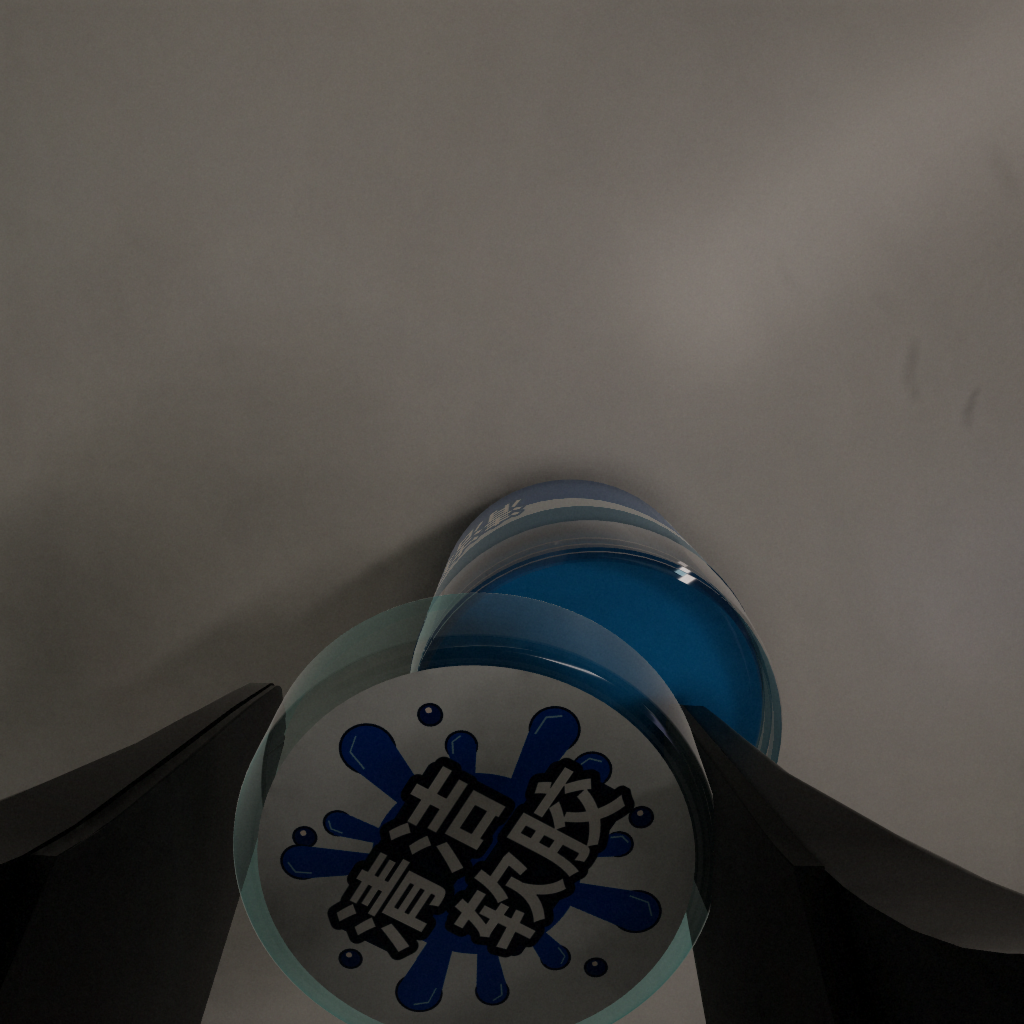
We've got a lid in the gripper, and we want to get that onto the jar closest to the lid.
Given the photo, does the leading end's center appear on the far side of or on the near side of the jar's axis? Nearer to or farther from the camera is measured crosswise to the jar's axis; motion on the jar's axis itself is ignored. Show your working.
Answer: Leading end at (481, 797), jar at (593, 735)
Gap along the axis ≈ 15.4 mm
Pushed straight on, it lands at (484, 750)
Its miss has a component of 9.1 px to the far side
Scale that way ≈ 5.57 px/mm
Offset = 9.1 / 5.57 = 1.6 mm
Final answer: Far side
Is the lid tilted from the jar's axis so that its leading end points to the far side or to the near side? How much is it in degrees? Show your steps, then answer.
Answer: Leading end at (481, 797)
10 mm back along its center line: (478, 839)
If it were straight, that would be at (478, 834)
The difference has a component of 4.7 px to the far side
At about 6.57 px/mm, that's 4.7 / 6.57 = 0.7 mm
Its rear end leans asin(0.7 / 10) = 4° that way, so its leading end points to the near side
Final answer: 4° to the near side
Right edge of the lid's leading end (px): (700, 787)
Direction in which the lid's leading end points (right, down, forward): [0.01, -0.26, 0.97]
